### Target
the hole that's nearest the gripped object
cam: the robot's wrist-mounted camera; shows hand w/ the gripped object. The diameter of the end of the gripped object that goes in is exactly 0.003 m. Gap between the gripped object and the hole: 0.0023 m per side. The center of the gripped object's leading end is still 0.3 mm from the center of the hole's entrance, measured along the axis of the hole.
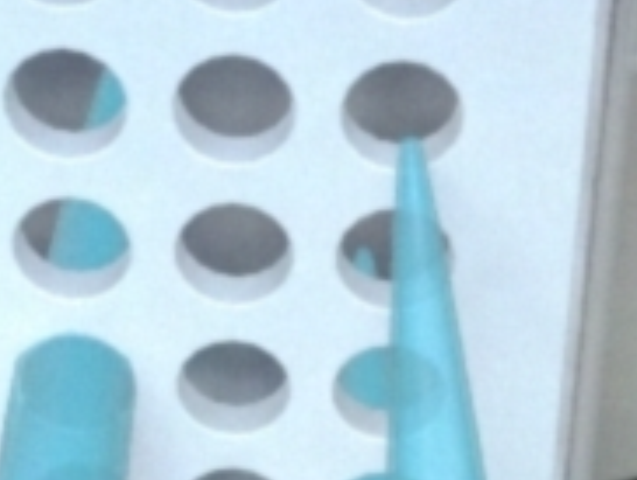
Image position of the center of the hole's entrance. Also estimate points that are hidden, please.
(401, 117)
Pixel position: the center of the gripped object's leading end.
(410, 144)
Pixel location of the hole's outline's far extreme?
(403, 171)
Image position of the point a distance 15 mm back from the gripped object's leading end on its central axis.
(423, 317)
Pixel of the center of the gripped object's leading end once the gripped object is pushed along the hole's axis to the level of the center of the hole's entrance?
(410, 142)
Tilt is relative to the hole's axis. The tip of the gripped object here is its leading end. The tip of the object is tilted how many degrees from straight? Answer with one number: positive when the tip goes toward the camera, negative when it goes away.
+15°
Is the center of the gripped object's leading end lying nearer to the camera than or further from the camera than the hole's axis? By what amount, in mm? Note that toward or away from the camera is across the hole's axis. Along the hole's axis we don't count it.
2 mm further
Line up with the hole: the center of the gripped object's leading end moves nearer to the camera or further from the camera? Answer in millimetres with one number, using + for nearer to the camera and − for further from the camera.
2
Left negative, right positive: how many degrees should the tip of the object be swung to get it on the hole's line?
2°
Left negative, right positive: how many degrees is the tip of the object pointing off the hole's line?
-2°
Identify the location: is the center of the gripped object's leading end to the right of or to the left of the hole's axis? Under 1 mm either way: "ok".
ok
